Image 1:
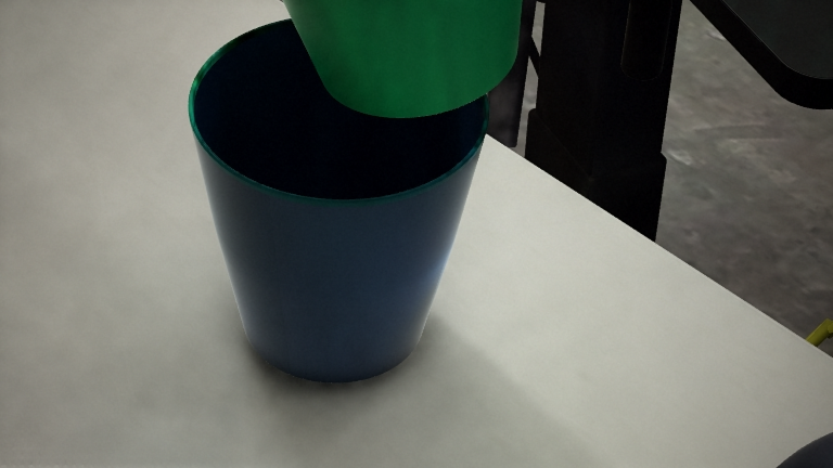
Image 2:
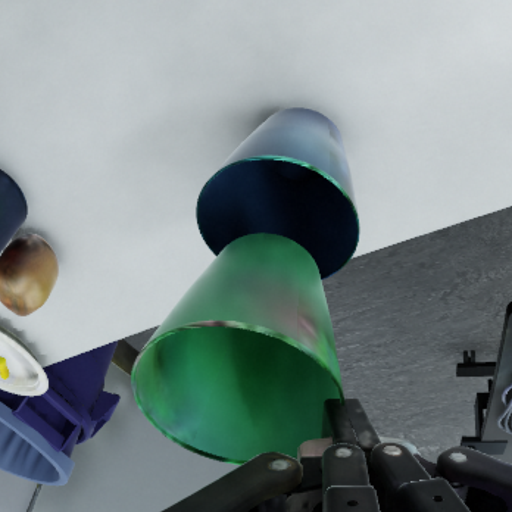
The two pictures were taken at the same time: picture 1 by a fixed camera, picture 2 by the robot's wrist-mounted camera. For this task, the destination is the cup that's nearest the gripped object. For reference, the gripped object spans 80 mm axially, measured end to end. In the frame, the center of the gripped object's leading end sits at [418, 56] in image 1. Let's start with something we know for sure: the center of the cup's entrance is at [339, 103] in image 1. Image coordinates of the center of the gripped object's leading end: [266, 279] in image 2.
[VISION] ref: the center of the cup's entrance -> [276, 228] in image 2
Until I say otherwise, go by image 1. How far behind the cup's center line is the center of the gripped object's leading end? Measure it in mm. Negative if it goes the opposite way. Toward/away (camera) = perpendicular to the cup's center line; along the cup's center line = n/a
2.2

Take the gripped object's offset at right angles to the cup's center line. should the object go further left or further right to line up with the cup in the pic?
further left

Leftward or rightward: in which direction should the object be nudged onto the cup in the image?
Leftward

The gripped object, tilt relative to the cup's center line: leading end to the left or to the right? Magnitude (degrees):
right, 11 degrees

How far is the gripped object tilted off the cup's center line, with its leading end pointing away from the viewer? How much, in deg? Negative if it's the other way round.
-1

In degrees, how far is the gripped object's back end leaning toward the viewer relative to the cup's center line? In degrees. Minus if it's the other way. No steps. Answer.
-1
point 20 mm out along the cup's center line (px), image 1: [341, 42]
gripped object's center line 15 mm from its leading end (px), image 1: [410, 9]
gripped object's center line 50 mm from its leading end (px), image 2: [250, 350]
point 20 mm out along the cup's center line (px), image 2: [268, 256]
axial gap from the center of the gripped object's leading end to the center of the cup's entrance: 15.0 mm
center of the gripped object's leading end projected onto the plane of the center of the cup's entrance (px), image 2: [272, 258]
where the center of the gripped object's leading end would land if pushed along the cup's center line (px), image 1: [415, 101]
